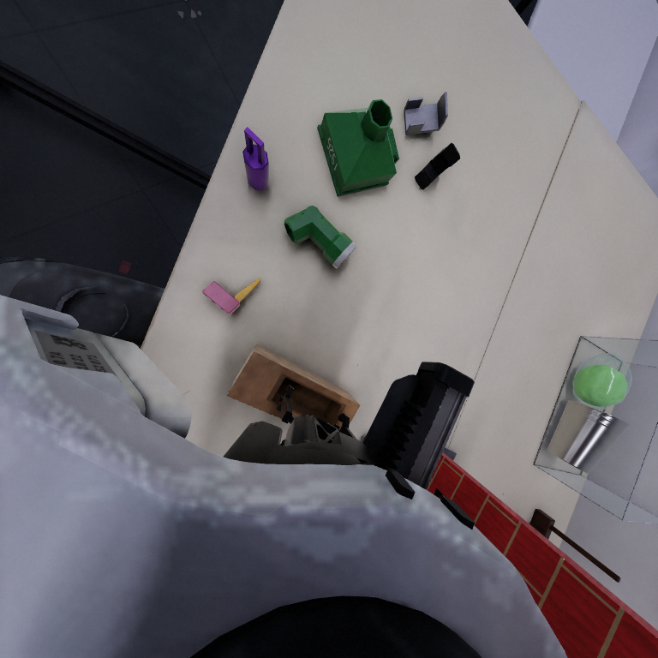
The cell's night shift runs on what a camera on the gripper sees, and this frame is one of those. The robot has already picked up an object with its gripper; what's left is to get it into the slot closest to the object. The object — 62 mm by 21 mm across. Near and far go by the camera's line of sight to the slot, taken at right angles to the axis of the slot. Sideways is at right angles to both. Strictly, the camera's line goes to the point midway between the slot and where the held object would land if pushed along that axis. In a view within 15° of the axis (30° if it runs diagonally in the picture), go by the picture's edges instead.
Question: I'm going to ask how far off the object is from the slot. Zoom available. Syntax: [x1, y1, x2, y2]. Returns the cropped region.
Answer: [240, 350, 360, 470]
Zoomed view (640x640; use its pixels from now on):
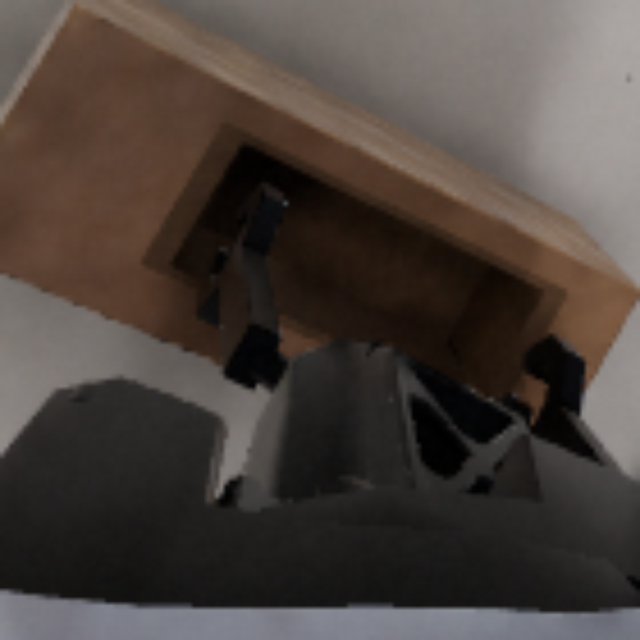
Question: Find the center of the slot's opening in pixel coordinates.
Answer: (367,278)
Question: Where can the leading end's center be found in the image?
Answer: (384,309)
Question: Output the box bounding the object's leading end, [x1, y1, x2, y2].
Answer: [209, 198, 547, 415]
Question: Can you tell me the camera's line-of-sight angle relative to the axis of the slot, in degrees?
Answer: 28°
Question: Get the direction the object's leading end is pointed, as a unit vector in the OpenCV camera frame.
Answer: [-0.24, 0.05, 0.97]
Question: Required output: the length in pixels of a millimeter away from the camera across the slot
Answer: 5.1
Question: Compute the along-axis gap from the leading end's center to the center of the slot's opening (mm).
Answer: 6 mm
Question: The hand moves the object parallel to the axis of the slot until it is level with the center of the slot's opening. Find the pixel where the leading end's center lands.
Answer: (377,294)
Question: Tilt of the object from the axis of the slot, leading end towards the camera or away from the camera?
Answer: away
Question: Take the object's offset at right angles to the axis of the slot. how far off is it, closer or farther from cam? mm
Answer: farther, 4 mm
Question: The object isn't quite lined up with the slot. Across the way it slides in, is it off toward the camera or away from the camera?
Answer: away
